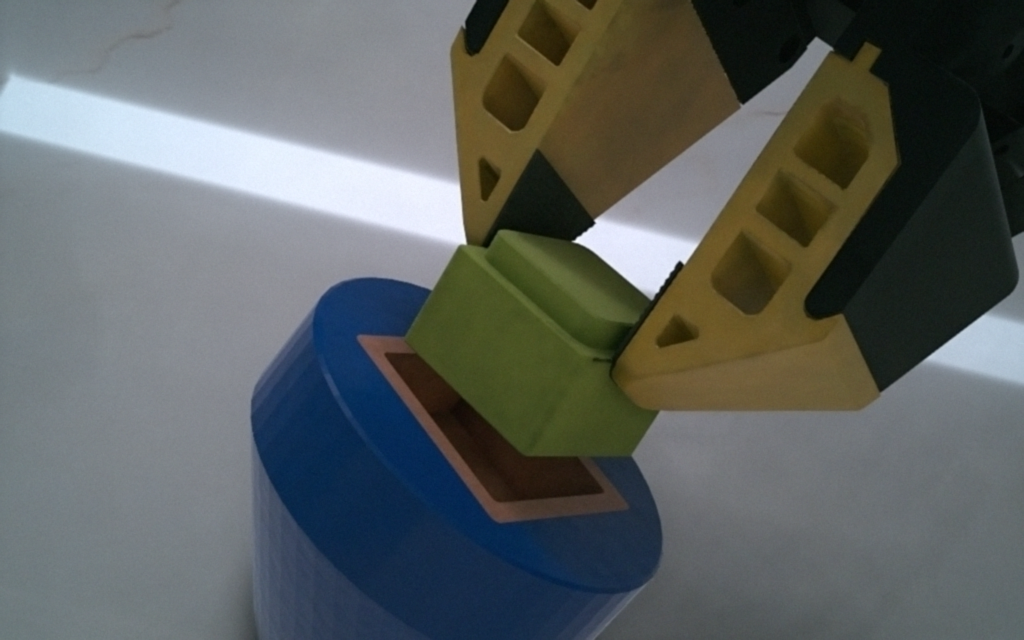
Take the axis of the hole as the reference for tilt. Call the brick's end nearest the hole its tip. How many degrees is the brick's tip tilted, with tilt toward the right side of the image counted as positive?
8°
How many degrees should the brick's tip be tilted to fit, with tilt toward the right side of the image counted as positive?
-8°
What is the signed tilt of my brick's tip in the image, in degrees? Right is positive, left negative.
8°
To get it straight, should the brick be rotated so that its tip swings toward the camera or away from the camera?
Away from the camera
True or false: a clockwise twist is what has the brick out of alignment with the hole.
True
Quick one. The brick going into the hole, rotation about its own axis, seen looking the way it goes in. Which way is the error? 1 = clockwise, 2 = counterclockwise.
1
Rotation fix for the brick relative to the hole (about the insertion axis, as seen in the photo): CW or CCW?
CCW
